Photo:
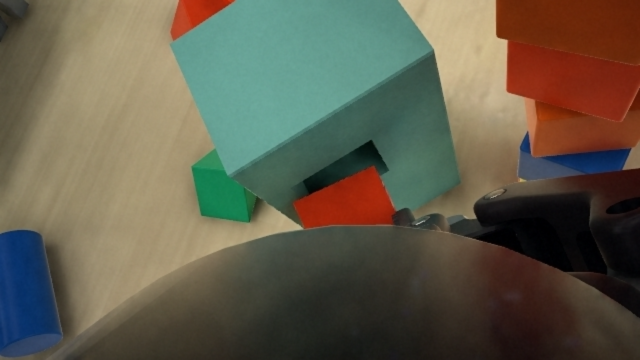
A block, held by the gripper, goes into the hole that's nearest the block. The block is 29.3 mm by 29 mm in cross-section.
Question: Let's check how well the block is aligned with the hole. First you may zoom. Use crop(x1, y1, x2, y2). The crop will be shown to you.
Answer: crop(220, 60, 430, 270)
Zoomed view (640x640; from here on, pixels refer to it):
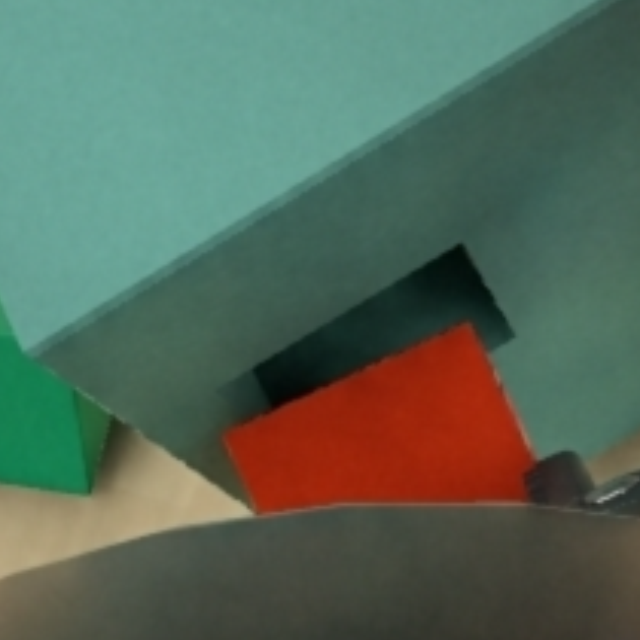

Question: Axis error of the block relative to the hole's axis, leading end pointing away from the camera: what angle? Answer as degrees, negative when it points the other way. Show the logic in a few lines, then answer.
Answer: If it were straight, the block would be seen about 68° from end-on
It's seen about 68° from end-on
Its tail end leans 68 - 68 = 0°
=> 0

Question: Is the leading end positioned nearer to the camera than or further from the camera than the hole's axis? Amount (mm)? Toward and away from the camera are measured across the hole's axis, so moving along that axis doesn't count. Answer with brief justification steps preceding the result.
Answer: Leading end at (375, 417), hole at (374, 362)
Gap along the axis ≈ 4.2 mm
Pushed straight in, it lands at (359, 388)
Its miss has a component of 15.5 px further from the camera
Scale that way ≈ 3.48 px/mm
Offset = 15.5 / 3.48 = 4.5 mm
=> further, 4.5 mm

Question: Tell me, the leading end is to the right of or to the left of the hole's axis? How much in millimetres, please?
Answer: left, 3.0 mm
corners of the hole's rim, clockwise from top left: (213, 391), (462, 241), (516, 336), (300, 464)
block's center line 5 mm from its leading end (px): (390, 455)
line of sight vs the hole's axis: 66°
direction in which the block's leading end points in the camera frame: [-0.33, -0.85, 0.41]
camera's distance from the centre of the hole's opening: 18.4 cm
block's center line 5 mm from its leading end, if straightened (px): (394, 453)
